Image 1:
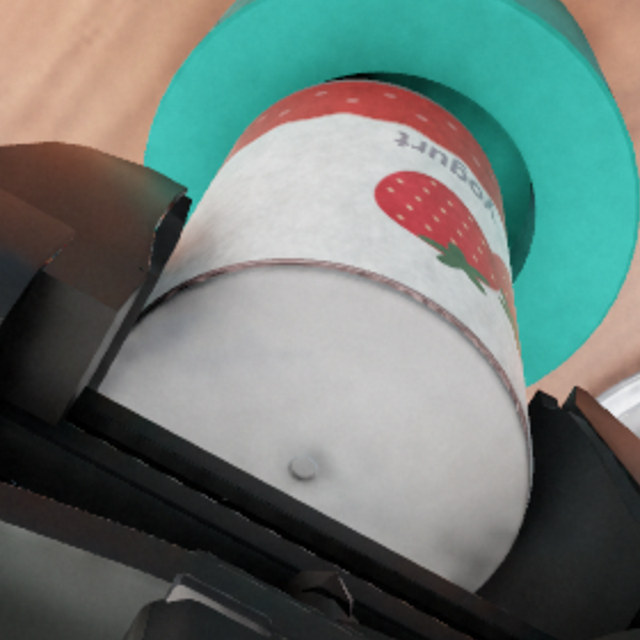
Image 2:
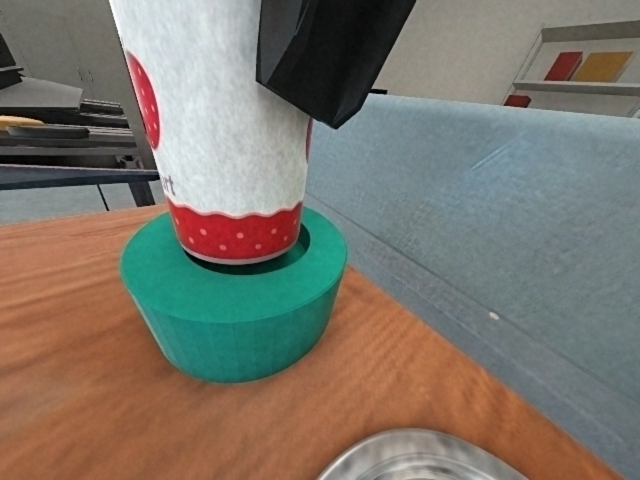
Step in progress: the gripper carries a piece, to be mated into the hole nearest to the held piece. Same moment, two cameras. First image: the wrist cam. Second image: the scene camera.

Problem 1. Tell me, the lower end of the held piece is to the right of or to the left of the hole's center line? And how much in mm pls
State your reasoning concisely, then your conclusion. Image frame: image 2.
Leading end at (244, 229), hole at (252, 233)
Gap along the axis ≈ 0.5 mm
Pushed straight in, it lands at (244, 230)
Its miss has a component of 7.8 px to the left
Scale that way ≈ 2.66 px/mm
Offset = 7.8 / 2.66 = 2.9 mm
Final answer: 2.9 mm left
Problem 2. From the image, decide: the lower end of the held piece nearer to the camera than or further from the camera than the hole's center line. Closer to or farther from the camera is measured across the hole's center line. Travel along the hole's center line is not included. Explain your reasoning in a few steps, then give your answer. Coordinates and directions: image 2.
Image 2: leading end at (244, 229), hole at (252, 233)
Image 1: leading end at (359, 211), hole at (382, 214)
Let g be the gap along the axis, d the offset away from image 2's camera, and s the offset to the right in image 2
s ≈ -2.9 mm
In image 2 it looks 1.5 mm out along the axis: 0.84 g + 0.54 d + 0.01 s = 1.5
In image 1 it looks 0.1 mm out along the axis: 0.44 g - 0.73 d - 0.51 s = 0.1
Solving: g = 0.4 mm, d = 2.2 mm
Final answer: Further
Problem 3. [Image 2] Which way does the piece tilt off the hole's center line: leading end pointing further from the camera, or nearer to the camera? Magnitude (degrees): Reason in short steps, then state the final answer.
If it were straight, the piece would be seen about 58° from end-on
It's seen about 59° from end-on
Its rear end leans 59 - 58 = 1° further from the camera, so its leading end points nearer to the camera
Final answer: 1° nearer
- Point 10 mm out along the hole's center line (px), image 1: (378, 244)
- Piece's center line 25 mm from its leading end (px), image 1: (341, 291)
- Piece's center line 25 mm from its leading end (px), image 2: (240, 165)
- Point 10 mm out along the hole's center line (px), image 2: (251, 210)
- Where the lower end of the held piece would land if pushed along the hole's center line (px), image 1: (359, 209)
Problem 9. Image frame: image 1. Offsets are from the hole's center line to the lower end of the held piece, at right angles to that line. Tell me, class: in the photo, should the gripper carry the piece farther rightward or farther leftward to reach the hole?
It should carry it farther rightward.
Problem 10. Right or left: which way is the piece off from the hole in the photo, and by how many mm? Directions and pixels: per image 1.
Left, 3.7 mm
